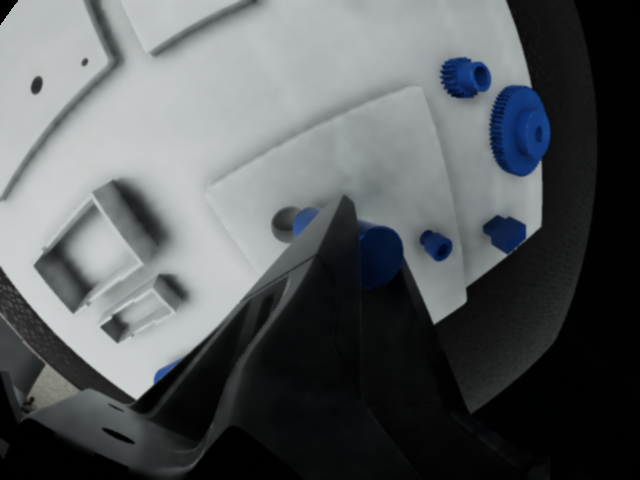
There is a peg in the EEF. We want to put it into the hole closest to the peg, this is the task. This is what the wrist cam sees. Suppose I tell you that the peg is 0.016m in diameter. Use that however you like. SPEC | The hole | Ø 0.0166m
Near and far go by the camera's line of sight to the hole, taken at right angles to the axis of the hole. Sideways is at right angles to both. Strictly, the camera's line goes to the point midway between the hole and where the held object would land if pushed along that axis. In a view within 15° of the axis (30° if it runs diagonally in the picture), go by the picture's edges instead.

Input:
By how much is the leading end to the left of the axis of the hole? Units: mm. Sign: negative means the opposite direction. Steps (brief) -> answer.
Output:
Leading end at (311, 226), hole at (291, 225)
Gap along the axis ≈ 6.3 mm
Pushed straight in, it lands at (308, 220)
Its miss has a component of 17.4 px to the right
Scale that way ≈ 2.34 px/mm
Offset = 17.4 / 2.34 = 7.4 mm
Answer: -7.4
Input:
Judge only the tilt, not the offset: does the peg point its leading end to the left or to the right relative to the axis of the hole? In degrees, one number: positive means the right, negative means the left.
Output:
-12
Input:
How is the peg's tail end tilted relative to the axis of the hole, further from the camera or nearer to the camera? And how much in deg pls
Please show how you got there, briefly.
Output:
Leading end at (311, 226)
30 mm back along its center line: (344, 242)
If it were straight, that would be at (332, 262)
The difference has a component of 11.7 px nearer to the camera
At about 2.74 px/mm, that's 11.7 / 2.74 = 4.3 mm
Its tail end leans asin(4.3 / 30) = 8° that way, so its leading end points further from the camera
Answer: 8° nearer
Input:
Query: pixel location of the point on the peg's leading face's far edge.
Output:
(319, 242)
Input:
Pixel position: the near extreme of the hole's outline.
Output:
(282, 208)
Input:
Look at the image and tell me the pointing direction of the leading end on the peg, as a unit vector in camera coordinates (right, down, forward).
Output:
[-0.36, -0.21, 0.91]
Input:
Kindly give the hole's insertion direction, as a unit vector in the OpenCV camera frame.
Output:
[-0.24, -0.42, 0.87]
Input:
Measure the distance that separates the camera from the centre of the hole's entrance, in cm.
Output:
11.3 cm
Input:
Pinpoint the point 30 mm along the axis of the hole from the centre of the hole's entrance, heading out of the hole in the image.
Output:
(304, 259)
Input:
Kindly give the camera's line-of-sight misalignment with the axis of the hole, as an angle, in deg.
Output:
24
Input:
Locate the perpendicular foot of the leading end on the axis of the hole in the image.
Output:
(293, 231)
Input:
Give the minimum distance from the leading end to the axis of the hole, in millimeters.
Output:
7.6
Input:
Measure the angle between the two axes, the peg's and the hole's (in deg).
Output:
14
